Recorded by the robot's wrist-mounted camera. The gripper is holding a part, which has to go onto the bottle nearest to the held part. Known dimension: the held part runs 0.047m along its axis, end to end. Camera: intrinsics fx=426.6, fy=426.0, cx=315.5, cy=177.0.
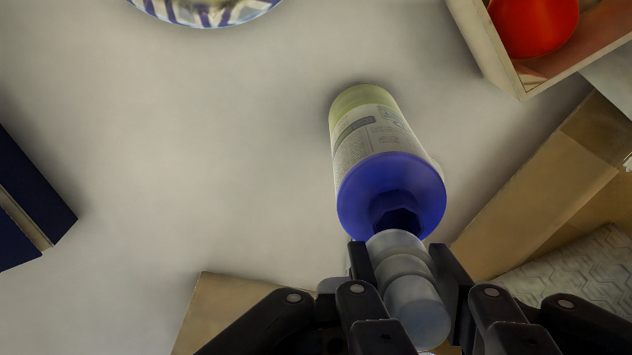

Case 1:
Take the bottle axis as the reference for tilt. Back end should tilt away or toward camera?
away
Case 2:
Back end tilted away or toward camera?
toward
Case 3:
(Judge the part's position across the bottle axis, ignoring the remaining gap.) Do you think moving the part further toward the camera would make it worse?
No
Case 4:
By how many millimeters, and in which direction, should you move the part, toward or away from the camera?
6.6 mm toward the camera
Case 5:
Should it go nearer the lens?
Yes
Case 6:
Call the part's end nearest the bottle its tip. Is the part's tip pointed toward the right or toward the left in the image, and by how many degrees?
Toward the left, 4.1°
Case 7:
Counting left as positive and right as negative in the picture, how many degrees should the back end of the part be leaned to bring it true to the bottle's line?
4.1°
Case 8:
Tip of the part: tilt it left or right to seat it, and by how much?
Right by 4.1°
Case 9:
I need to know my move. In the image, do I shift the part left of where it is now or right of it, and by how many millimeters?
Right of it, 5.9 mm
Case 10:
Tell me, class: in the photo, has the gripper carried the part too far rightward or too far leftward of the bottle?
It has carried it too far leftward.
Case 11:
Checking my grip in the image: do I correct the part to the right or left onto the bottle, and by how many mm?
Right, 5.9 mm
